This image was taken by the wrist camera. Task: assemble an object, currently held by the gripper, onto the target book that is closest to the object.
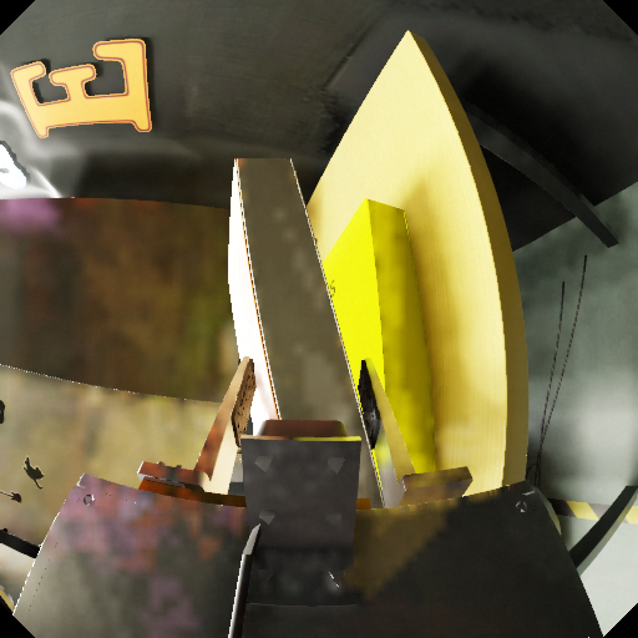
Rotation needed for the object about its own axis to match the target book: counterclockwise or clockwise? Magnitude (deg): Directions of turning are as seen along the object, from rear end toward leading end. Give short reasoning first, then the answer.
Across its leading end, its midline runs from [273, 229] to [336, 503]
Matched to the target book, that would run from [273, 228] to [336, 503]
So it's rolled about 0°
Answer: 0°
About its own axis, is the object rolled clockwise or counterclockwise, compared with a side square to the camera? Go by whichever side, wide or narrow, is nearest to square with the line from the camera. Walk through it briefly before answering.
Across its leading end, its midline runs from [273, 229] to [336, 503]
Square to the camera, that would run from [278, 214] to [326, 494]
So it's rolled about 12° counterclockwise
Answer: counterclockwise
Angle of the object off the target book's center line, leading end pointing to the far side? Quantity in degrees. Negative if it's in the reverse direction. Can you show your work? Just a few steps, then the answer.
If it were straight, the object would be seen about 76° from end-on
It's seen about 75° from end-on
Its rear end leans 76 - 75 = 1° to the near side, so its leading end points to the far side
Answer: 1
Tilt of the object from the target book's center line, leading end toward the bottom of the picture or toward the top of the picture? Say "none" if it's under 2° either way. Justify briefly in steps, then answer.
Leading end at [300, 354]
30 mm back along its center line: [262, 360]
If it were straight, that would be at [261, 351]
The difference has a component of 9.7 px toward the bottom of the picture
At about 1.33 px/mm, that's 9.7 / 1.33 = 7.3 mm
Its rear end leans asin(7.3 / 30) = 14° that way, so its leading end points toward the top of the picture
Answer: up
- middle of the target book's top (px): [332, 360]
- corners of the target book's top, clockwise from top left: [365, 197], [384, 517], [305, 478], [307, 286]
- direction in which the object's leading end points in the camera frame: [0.93, -0.12, 0.34]
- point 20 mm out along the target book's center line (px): [311, 358]
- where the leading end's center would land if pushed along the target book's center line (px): [345, 358]
